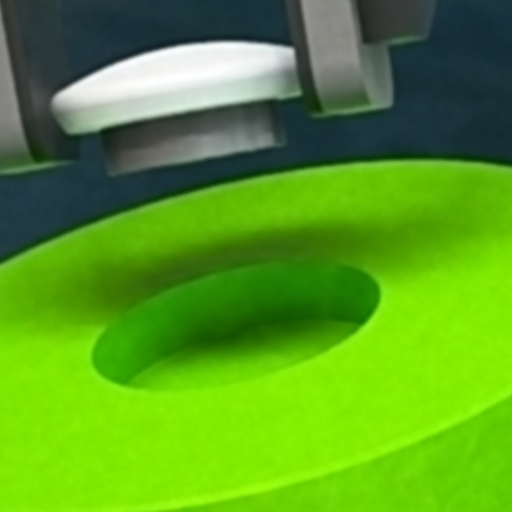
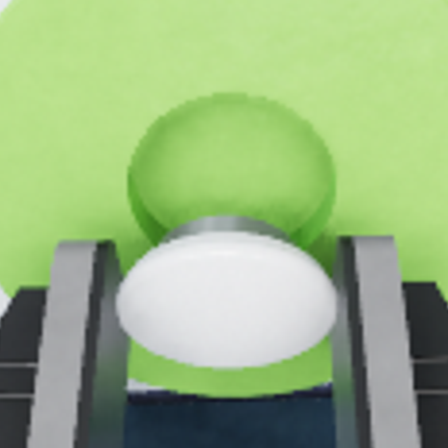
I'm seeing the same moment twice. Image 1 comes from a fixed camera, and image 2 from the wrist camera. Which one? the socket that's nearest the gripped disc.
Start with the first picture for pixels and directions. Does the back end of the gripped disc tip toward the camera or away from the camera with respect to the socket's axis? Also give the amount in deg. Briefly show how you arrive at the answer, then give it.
If it were straight, the gripped disc would be seen about 70° from end-on
It's seen about 91° from end-on
Its back end leans 91 - 70 = 21° away from the camera, so its leading end points toward the camera
So: 21 deg away
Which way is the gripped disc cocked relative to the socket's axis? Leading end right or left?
left
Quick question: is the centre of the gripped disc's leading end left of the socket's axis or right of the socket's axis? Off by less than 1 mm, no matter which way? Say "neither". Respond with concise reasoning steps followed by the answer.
Leading end at (197, 159), socket at (236, 324)
Gap along the axis ≈ 19.5 mm
Pushed straight in, it lands at (239, 325)
Its miss has a component of 2.8 px right
Scale that way ≈ 9.36 px/mm
Offset = 2.8 / 9.36 = 0.3 mm
So: neither
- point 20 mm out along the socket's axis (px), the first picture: (192, 154)
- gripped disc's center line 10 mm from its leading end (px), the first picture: (180, 66)
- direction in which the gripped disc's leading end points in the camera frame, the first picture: [0.17, 0.98, 0.02]
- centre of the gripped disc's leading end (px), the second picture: (227, 259)
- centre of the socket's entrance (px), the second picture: (231, 189)
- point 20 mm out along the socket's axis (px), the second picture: (230, 264)
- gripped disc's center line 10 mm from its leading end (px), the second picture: (227, 323)
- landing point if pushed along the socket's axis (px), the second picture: (229, 186)
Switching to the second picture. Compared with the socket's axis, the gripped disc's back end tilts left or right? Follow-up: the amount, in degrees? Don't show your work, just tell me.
1 deg right
